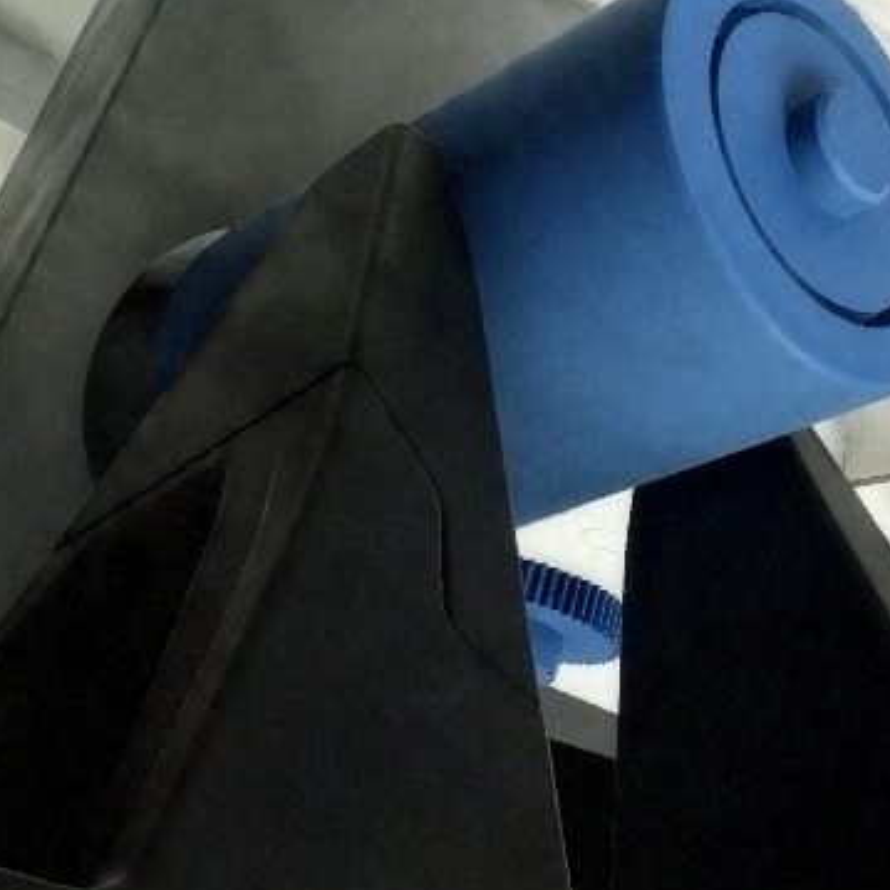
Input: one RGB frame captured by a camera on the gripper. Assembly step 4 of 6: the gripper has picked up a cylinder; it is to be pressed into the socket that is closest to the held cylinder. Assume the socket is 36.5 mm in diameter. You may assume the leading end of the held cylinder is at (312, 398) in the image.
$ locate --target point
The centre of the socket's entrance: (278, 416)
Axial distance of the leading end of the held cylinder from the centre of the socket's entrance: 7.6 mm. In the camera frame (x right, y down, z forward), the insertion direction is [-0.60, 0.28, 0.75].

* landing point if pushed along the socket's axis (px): (274, 413)
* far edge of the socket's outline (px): (435, 356)
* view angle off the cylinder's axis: 41 degrees
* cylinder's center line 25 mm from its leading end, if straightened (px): (459, 343)
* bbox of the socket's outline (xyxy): [83, 226, 447, 621]
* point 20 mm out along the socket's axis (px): (384, 376)
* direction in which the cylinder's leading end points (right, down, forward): [-0.72, 0.37, 0.59]
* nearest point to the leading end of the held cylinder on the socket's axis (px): (316, 402)
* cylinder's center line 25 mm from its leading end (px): (501, 309)
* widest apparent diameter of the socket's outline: 397 px
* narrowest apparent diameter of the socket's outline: 361 px
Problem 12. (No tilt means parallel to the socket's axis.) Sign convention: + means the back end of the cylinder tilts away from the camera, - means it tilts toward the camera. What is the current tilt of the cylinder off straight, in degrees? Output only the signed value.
+12
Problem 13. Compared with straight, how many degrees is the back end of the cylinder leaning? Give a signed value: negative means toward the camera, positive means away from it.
+12°
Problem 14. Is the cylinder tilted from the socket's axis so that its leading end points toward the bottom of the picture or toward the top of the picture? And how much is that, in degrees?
3 degrees down
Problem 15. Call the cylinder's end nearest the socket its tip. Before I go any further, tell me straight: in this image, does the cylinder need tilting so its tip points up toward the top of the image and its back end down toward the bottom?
Yes
